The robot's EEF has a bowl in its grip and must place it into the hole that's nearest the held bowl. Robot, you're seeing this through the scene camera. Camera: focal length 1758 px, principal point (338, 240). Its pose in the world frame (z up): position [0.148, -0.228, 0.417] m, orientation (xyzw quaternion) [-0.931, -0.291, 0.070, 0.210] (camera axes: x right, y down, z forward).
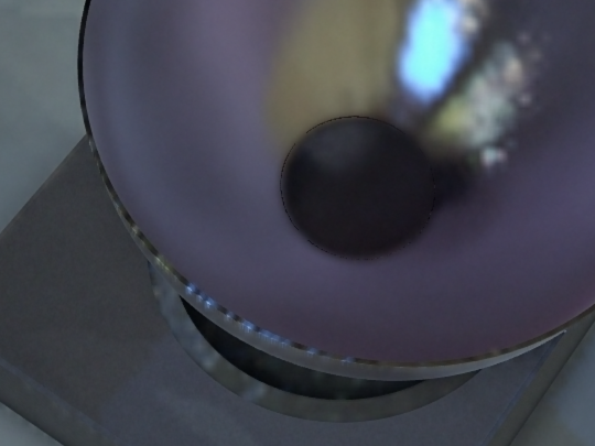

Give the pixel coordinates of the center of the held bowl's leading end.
(358, 187)
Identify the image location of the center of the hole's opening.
(342, 237)
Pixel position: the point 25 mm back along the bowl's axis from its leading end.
(372, 143)
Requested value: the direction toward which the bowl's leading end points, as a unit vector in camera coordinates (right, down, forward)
[-0.10, 0.35, 0.93]
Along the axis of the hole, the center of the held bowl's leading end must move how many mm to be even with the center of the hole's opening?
14.0 mm
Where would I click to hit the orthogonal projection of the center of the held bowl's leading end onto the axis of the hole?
(341, 210)
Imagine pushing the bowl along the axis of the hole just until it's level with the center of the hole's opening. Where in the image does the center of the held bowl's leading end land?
(358, 214)
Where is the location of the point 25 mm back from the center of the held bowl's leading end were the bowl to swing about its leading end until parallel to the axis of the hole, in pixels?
(359, 133)
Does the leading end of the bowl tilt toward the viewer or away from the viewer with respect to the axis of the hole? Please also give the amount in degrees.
5.2° away
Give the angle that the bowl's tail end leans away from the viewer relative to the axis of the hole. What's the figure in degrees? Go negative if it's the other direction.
-5.2
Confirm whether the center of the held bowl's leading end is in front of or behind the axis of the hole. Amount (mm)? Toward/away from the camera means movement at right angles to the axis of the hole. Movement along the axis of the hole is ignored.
5.9 mm behind
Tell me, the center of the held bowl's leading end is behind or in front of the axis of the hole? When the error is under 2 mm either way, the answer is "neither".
behind
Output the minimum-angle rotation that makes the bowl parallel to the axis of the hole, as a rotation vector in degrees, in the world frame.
[-1, -8, 0]
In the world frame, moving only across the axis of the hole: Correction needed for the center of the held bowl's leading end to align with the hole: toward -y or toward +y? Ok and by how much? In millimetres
7.1 mm -y
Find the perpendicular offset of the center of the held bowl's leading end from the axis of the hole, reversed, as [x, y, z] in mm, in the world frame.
[0.2, -7.1, 0.0]
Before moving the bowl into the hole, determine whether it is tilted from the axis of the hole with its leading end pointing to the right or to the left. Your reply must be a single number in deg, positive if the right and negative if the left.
-6.3
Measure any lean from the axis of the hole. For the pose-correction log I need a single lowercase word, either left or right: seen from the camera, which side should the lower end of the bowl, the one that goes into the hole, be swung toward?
right
